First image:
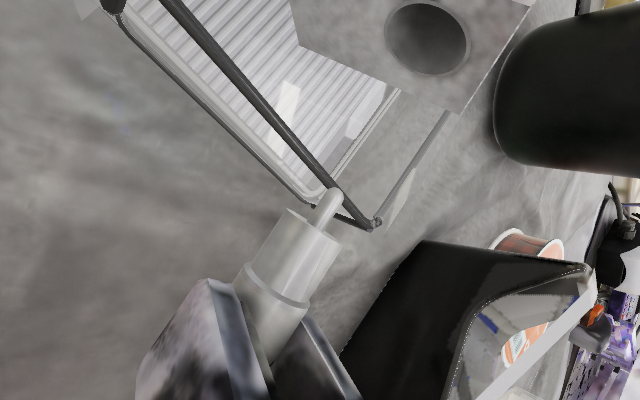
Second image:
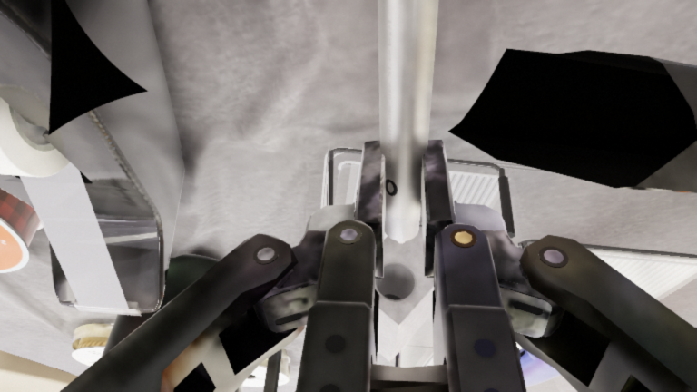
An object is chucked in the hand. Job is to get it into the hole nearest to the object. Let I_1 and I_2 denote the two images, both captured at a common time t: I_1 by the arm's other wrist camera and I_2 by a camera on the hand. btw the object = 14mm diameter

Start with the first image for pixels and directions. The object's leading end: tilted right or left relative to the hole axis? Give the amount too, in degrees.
right, 1°
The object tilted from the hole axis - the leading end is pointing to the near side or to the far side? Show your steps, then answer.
If it were straight, the object would be seen about 77° from end-on
It's seen about 85° from end-on
Its rear end leans 85 - 77 = 8° to the far side, so its leading end points to the near side
So: near side
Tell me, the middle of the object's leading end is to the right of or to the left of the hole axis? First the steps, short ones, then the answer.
Leading end at x=339, y=188, hole at x=424, y=42
Gap along the axis ≈ 35.2 mm
Pushed straight in, it lands at x=427, y=44
Its miss has a component of 4.0 px right
Scale that way ≈ 4.93 px/mm
Offset = 4.0 / 4.93 = 0.8 mm
So: right
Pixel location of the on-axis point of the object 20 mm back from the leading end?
x=279, y=281
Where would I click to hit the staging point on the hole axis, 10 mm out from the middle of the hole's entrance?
x=400, y=80
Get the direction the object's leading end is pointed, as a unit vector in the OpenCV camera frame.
[0.54, -0.84, 0.03]
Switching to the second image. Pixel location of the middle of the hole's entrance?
x=395, y=281
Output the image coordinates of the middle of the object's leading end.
x=401, y=241
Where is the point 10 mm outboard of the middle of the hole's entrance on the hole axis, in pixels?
x=397, y=271
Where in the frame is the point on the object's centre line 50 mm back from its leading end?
x=404, y=136
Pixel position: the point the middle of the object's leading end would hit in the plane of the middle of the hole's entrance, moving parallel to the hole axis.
x=393, y=282
